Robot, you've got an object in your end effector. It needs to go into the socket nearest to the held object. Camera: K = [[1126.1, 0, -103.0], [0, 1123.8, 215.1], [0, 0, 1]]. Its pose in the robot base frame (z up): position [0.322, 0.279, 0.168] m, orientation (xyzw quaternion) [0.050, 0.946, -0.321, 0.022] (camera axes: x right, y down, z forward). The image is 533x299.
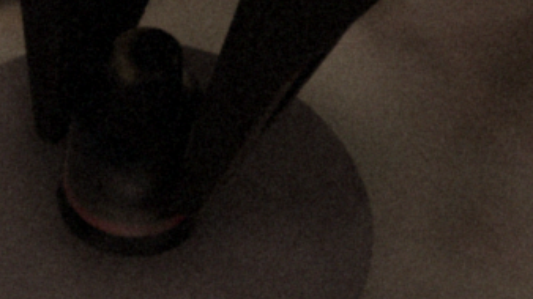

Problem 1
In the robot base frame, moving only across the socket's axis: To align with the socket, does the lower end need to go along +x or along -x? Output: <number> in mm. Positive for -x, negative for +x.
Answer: 0.0
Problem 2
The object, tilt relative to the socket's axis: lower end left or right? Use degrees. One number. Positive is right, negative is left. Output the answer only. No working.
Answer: 1
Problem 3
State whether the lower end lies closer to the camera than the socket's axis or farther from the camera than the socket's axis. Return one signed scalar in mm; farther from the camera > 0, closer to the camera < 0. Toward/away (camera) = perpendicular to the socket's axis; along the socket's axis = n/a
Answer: 0.4
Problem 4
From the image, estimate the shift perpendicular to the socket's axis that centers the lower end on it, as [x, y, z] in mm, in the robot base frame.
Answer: [0.0, 0.4, 0.0]
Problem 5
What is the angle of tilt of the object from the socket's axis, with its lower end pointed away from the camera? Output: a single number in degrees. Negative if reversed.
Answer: 5
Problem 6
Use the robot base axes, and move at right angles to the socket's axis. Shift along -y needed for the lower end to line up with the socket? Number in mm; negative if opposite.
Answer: -0.4
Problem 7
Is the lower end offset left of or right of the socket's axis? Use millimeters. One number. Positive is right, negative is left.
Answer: -0.1
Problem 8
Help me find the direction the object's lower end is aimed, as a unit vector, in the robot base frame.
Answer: [-0.04, -0.07, -1.00]
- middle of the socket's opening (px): (129, 198)
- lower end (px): (131, 182)
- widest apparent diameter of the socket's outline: 147 px
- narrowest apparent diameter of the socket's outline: 112 px
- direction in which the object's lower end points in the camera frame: [0.10, 0.54, 0.83]
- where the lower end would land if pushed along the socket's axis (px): (129, 196)
